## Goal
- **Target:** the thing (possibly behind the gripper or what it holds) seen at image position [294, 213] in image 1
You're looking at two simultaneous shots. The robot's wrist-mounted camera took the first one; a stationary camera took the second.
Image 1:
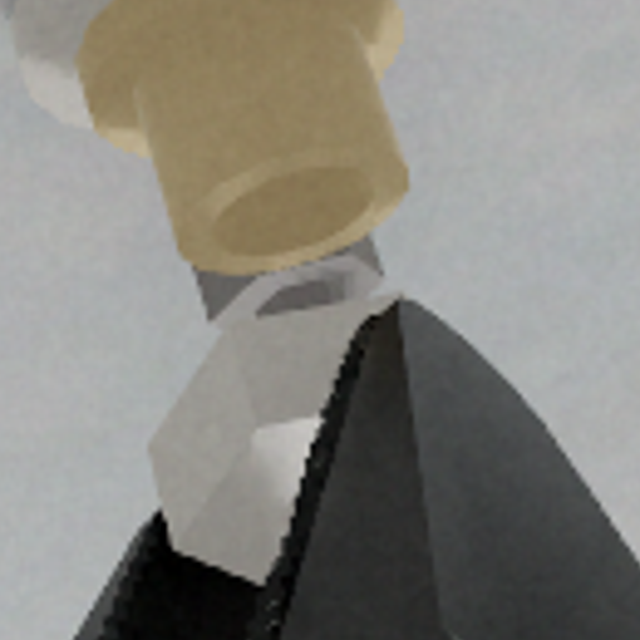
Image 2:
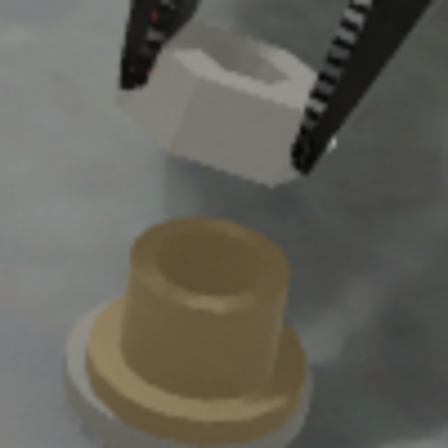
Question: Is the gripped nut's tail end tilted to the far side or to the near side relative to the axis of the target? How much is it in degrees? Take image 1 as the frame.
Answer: 19° to the near side
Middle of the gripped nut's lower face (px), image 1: (316, 411)
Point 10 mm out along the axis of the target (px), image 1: (369, 438)
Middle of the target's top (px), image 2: (209, 262)
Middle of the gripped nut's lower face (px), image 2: (214, 136)
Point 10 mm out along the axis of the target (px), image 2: (229, 129)
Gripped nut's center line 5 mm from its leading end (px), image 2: (244, 63)
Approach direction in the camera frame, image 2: [-0.01, 0.84, 0.54]
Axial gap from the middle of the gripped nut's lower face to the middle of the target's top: 8.5 mm
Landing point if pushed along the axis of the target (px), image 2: (197, 247)
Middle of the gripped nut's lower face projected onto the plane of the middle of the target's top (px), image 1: (255, 220)
